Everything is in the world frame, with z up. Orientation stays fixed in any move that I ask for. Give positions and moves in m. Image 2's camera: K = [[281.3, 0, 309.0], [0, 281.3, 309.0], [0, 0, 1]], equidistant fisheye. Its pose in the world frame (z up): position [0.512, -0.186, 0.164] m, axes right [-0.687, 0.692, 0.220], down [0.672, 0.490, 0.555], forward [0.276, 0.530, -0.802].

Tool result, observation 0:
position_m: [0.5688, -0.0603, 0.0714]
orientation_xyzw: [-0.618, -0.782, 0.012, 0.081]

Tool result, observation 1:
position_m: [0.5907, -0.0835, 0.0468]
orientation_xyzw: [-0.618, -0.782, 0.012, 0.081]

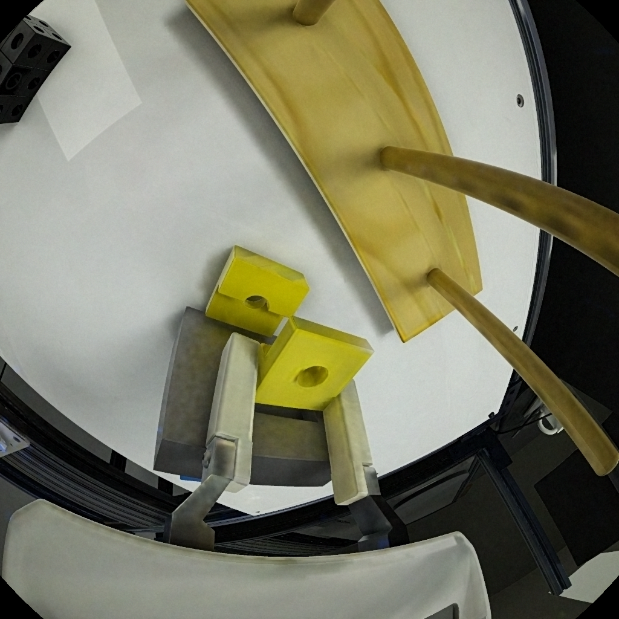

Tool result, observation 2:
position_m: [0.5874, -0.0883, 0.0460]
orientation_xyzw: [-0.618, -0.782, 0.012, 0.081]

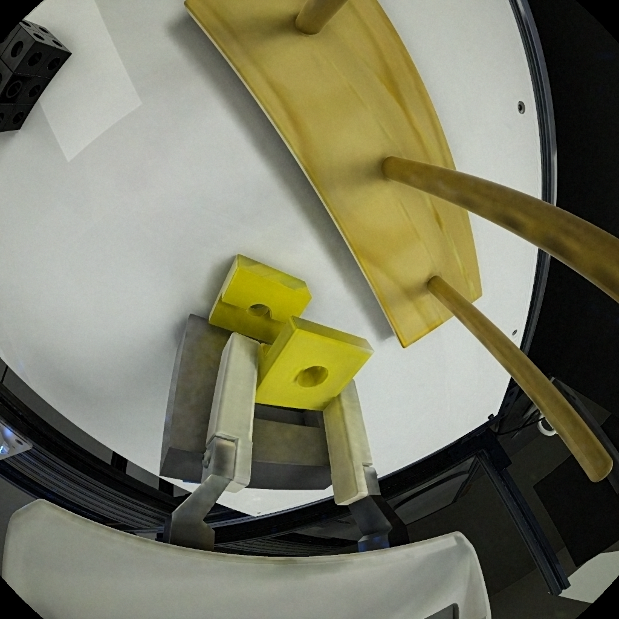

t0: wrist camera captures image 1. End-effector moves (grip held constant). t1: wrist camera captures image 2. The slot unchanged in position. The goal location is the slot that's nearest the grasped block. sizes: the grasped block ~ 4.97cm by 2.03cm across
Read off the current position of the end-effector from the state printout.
[0.5874, -0.0883, 0.0460]
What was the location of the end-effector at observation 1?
[0.5907, -0.0835, 0.0468]
